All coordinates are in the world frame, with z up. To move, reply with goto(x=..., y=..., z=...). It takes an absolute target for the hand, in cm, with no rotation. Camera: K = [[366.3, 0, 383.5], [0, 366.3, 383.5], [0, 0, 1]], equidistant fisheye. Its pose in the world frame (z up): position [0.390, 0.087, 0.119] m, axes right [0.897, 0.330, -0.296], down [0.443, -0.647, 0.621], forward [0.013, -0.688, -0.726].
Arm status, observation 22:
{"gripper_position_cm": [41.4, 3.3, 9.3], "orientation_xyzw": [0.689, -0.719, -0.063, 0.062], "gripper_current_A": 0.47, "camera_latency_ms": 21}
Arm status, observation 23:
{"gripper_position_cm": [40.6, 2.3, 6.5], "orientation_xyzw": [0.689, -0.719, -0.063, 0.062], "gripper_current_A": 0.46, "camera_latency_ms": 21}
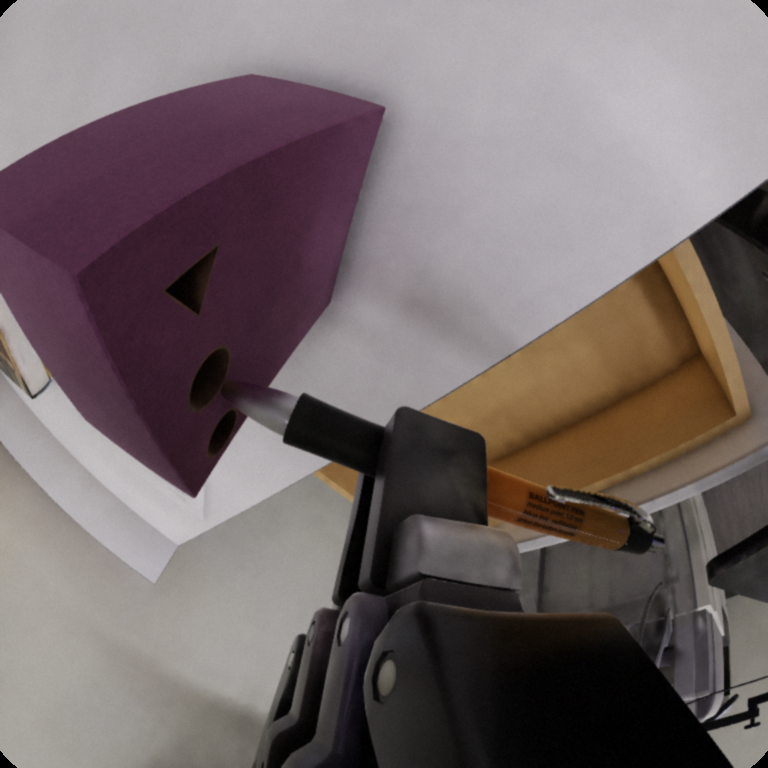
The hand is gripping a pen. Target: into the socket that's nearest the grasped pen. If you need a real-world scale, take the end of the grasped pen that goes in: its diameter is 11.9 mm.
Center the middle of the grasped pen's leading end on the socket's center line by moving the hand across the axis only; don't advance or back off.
goto(x=40.6, y=2.7, z=6.8)
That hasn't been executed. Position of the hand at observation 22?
[41.4, 3.3, 9.3]
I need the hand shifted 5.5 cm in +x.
goto(x=46.1, y=2.3, z=6.5)
